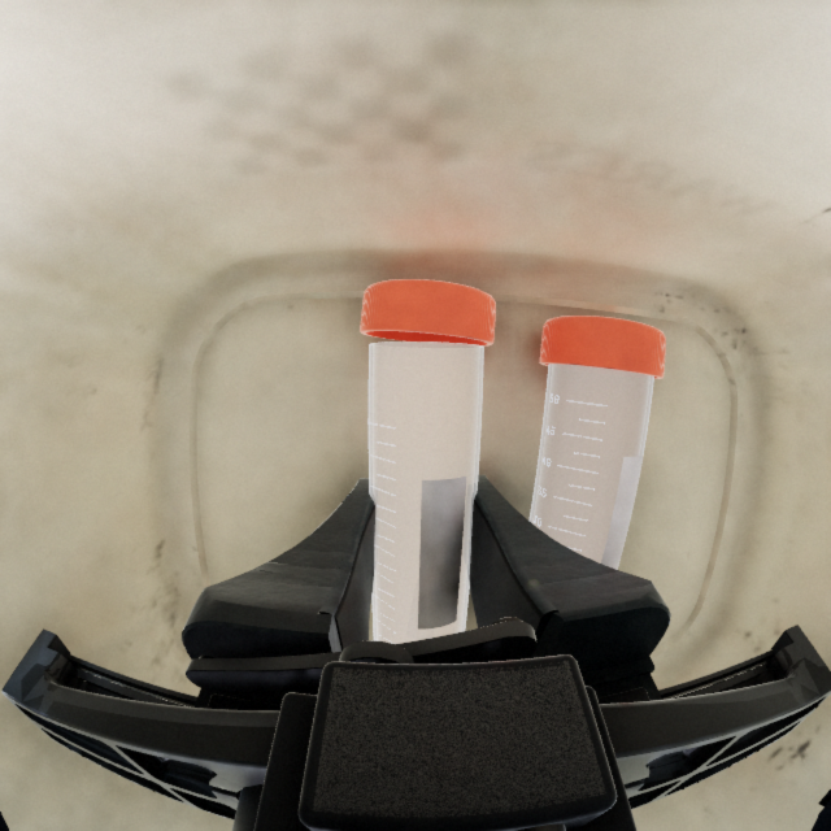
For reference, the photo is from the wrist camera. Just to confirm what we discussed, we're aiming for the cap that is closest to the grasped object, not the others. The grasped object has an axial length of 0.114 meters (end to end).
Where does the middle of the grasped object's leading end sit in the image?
(426, 345)
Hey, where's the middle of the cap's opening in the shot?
(426, 338)
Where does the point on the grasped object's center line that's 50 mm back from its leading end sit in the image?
(422, 528)
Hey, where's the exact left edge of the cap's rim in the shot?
(365, 333)
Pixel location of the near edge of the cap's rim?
(427, 332)
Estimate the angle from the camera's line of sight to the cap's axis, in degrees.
85°
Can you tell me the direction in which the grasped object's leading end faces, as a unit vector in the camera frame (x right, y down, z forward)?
[0.02, -0.99, -0.12]
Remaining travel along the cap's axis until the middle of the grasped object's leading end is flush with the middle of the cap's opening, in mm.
1.8 mm
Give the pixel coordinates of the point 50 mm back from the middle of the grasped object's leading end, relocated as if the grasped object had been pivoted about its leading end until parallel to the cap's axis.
(410, 527)
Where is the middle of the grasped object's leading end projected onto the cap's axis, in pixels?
(425, 345)
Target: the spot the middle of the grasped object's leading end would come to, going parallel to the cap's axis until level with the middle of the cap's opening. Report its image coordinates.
(427, 338)
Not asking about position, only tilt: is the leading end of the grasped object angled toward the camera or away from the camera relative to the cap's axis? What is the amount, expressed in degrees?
Toward, 1°
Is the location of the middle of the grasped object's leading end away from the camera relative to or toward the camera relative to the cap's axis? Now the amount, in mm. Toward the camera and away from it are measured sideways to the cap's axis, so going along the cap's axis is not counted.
Can't tell exactly from this view: probably between 15.0 mm toward and 3.0 mm away. I'd look again from closer, or from another side.
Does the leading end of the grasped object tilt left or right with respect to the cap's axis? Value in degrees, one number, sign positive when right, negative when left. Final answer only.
-4
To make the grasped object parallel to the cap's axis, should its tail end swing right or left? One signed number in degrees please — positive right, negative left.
-4
